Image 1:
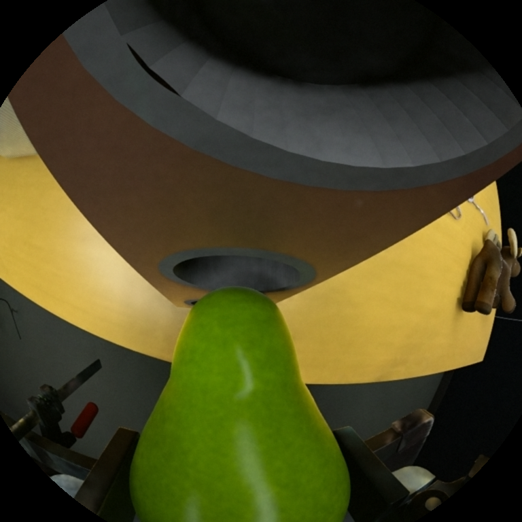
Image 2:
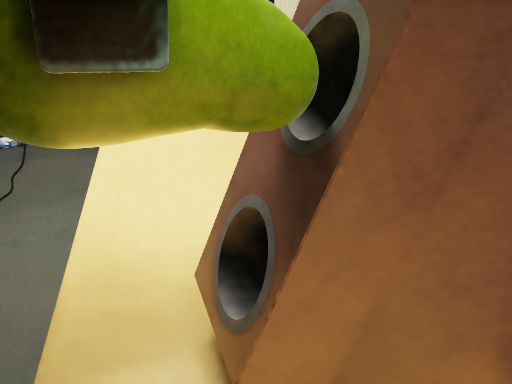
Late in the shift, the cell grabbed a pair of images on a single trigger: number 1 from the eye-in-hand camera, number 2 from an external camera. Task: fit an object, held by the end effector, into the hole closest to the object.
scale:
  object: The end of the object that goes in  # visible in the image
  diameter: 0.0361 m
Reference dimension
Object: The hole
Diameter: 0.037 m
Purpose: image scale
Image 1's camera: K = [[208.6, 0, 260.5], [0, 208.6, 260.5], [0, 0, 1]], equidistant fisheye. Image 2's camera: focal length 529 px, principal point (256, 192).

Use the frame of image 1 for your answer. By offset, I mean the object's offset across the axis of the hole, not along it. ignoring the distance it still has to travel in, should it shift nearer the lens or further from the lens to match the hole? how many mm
nearer the lens, 4.7 mm

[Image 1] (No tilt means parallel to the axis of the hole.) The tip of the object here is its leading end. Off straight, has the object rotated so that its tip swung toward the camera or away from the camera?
Away from the camera

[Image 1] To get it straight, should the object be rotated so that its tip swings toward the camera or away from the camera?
Toward the camera

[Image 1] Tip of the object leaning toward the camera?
No
